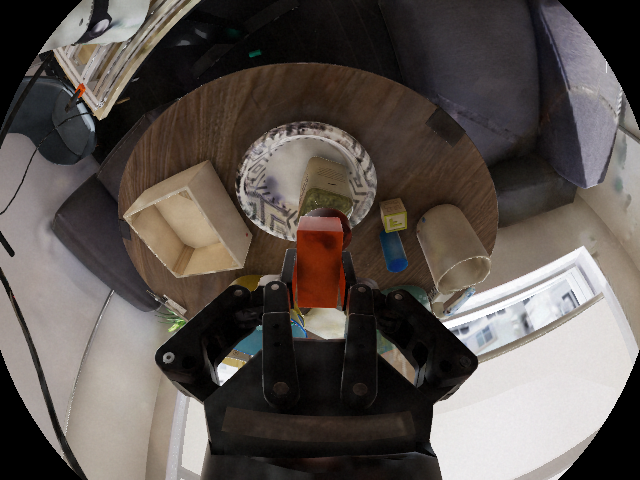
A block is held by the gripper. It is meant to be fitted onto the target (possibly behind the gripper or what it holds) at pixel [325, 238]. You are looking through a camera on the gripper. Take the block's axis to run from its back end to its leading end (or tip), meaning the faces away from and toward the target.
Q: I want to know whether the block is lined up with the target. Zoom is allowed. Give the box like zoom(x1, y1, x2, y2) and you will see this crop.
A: zoom(260, 170, 390, 300)
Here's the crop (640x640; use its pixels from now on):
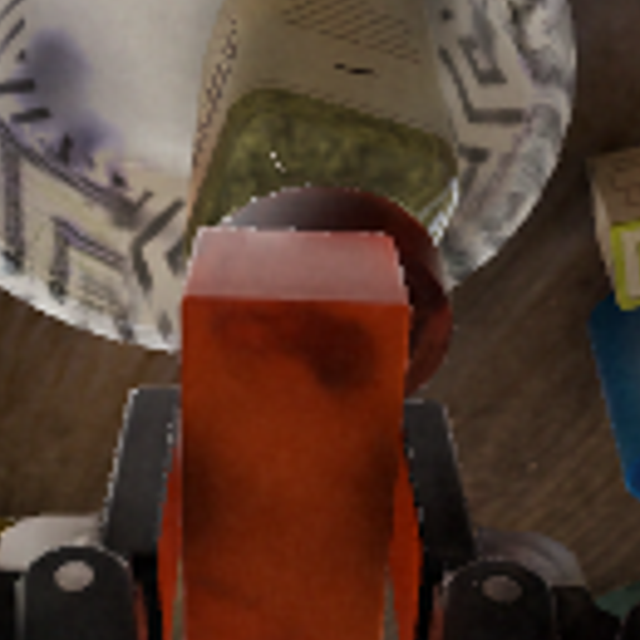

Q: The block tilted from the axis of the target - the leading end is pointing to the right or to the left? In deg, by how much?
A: 0°

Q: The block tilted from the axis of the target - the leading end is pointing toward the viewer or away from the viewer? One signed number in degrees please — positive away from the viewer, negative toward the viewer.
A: 20

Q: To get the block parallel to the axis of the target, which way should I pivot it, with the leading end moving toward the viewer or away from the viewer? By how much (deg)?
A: 20° toward

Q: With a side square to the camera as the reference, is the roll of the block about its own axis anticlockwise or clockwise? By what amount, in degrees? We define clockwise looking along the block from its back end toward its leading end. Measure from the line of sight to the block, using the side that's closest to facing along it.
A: 1° clockwise

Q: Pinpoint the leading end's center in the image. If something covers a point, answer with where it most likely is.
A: (288, 411)

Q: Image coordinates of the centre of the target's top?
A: (322, 335)

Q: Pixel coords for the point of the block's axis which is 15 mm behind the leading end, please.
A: (288, 458)

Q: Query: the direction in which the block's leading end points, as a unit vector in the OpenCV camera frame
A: [0.00, -0.40, 0.92]

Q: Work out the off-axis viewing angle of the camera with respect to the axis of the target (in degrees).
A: 44

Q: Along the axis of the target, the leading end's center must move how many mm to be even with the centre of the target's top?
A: 16.9 mm

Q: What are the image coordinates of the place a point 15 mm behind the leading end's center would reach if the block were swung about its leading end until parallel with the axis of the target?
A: (287, 486)

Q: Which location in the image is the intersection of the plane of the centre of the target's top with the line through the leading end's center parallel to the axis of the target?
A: (289, 336)
